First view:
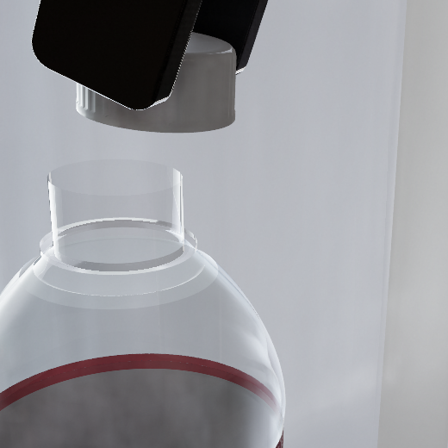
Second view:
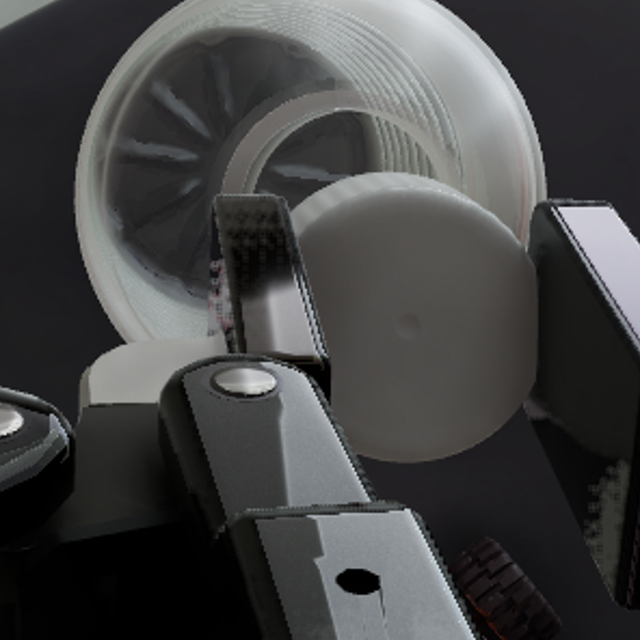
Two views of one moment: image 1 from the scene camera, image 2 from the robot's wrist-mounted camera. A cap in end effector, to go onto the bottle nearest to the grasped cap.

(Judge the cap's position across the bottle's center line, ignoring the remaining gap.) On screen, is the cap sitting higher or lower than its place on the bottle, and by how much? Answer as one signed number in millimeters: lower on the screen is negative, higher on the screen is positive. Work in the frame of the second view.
-8.1 mm

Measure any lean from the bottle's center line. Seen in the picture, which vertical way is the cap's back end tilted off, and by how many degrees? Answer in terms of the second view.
Down, 2°

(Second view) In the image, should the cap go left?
Yes

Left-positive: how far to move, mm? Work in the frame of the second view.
1.0 mm
